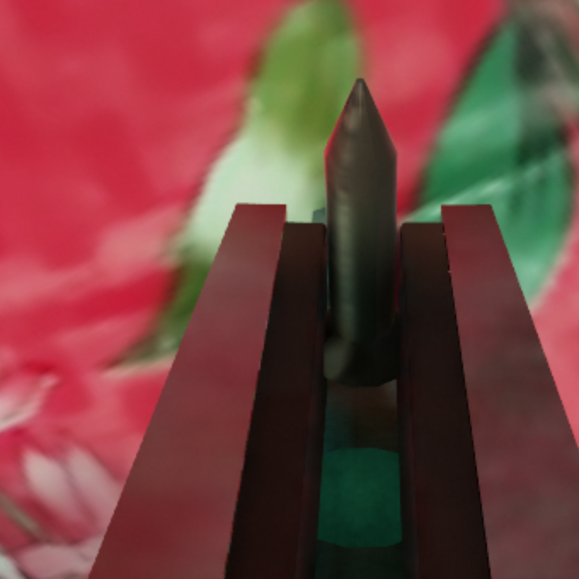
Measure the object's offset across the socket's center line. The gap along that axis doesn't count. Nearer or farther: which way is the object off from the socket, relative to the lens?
Farther

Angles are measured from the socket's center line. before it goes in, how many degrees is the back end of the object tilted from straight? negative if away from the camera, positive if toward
+20°

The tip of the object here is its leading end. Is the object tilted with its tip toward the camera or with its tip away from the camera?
It's tilted 20° with its tip away from the camera.

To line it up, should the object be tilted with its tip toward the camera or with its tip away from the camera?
Tilt it 20° with its tip toward the camera.
